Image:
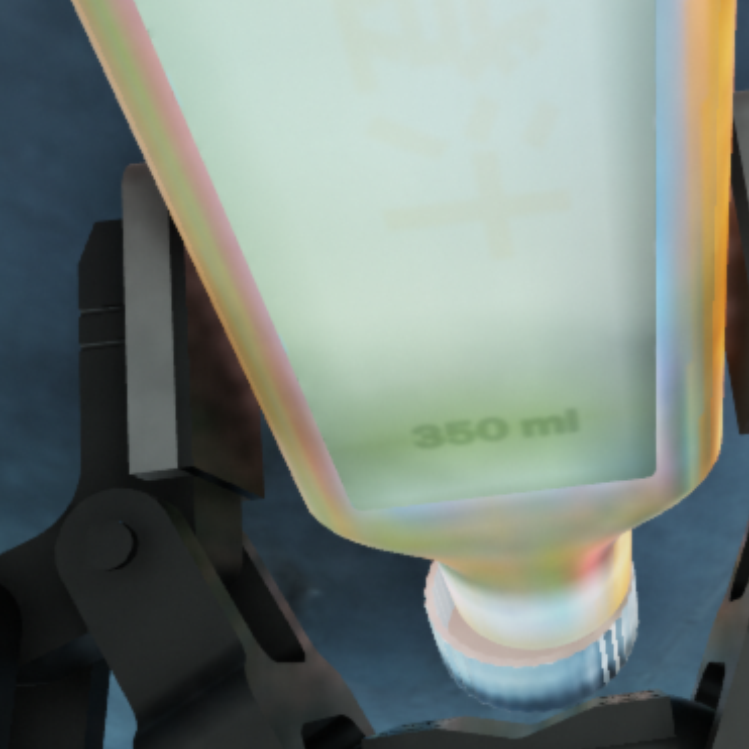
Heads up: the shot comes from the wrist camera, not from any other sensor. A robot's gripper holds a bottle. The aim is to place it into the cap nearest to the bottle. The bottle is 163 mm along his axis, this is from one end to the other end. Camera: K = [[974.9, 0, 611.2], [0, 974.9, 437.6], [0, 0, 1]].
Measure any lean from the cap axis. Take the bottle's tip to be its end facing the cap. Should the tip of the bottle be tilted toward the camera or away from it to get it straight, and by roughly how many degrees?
Toward the camera, 4°
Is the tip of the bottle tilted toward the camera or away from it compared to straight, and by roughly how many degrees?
Away from the camera, 4°
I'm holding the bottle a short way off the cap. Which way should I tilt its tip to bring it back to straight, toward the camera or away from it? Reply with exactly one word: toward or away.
toward
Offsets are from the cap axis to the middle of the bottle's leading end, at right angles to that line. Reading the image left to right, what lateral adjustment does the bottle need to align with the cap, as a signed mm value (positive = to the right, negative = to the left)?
-2 mm
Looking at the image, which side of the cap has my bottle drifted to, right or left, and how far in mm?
Right, 2 mm
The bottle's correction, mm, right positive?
-2 mm
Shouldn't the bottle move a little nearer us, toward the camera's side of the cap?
No
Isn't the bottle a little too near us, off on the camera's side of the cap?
Yes
